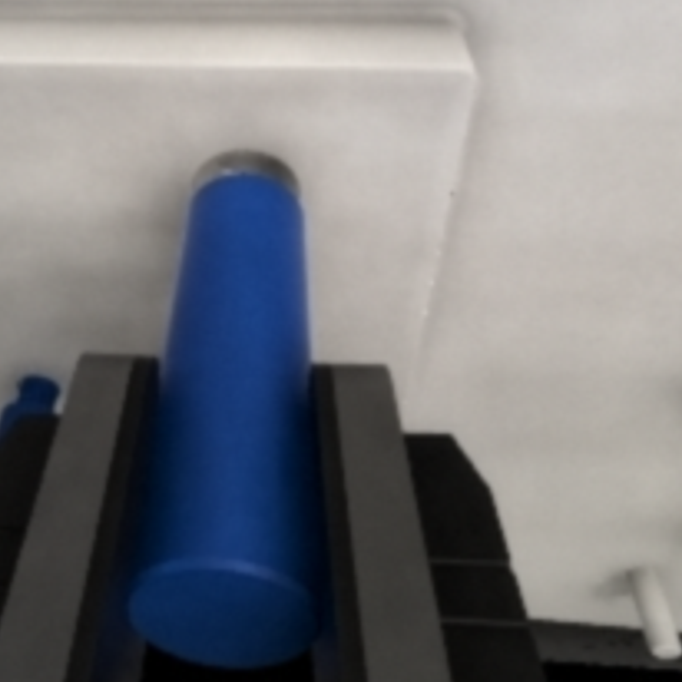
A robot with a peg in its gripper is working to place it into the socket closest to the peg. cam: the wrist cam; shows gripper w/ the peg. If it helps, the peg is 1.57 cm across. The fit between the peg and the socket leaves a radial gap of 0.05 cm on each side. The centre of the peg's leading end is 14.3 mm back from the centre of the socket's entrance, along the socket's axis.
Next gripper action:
Swing the peg's tail end 6.7° to the far side, pivoting on its leading end. Shift the peg 8.7 mm to the far side. Then push it straight in.
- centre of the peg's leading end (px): [245, 219]
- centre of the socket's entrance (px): [245, 192]
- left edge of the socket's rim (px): [191, 188]
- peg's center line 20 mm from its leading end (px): [238, 333]
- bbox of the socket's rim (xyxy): [191, 152, 299, 230]
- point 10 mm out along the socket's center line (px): [242, 240]
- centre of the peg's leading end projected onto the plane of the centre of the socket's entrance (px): [249, 150]
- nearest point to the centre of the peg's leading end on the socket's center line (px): [240, 262]
